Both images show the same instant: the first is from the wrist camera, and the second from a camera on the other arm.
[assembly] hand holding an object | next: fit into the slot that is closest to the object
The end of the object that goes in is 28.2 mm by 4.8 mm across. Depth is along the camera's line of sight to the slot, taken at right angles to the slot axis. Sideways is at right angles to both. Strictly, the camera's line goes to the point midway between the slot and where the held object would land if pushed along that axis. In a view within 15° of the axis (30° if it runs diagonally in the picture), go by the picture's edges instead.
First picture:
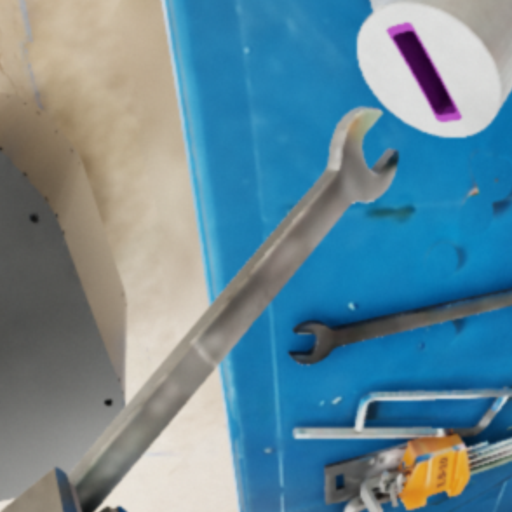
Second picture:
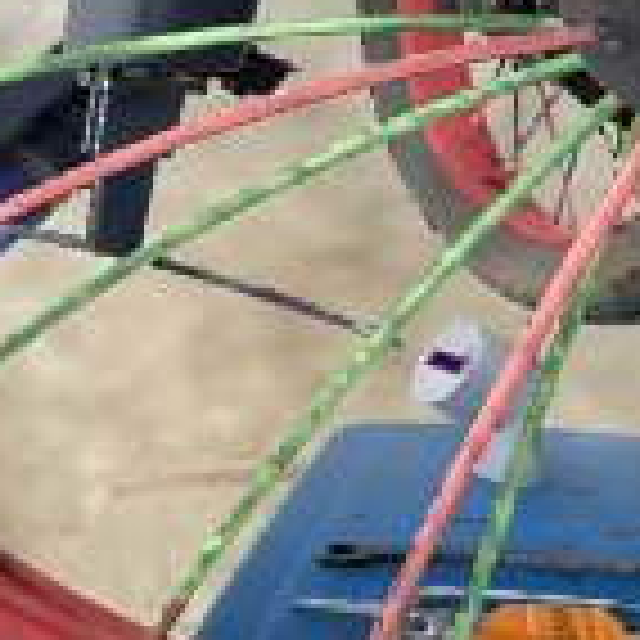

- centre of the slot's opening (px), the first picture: x=425, y=74
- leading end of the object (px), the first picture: x=386, y=131
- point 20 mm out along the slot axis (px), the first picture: x=400, y=105
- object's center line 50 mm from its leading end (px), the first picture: x=291, y=243
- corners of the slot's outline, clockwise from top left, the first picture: x=391, y=35, x=412, y=29, x=457, y=112, x=436, y=115
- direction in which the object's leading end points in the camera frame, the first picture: [0.64, -0.76, 0.13]
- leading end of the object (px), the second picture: x=395, y=340
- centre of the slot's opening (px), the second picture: x=446, y=361
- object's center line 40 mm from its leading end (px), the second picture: x=321, y=312
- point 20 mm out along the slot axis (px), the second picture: x=412, y=344
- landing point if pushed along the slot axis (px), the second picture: x=446, y=365
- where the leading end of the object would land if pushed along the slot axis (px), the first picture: x=425, y=82

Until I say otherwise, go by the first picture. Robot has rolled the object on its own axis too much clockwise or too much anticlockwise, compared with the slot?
clockwise

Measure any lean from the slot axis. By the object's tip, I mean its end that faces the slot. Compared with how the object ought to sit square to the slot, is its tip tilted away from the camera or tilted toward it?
Toward it

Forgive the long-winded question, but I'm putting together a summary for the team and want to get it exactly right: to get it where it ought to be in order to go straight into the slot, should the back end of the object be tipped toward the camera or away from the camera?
Toward

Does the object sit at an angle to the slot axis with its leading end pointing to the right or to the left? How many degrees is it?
right, 1°

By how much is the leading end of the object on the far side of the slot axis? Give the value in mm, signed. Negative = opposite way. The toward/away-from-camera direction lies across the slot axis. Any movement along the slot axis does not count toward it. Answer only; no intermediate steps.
3

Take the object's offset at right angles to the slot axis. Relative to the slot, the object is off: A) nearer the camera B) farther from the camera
B
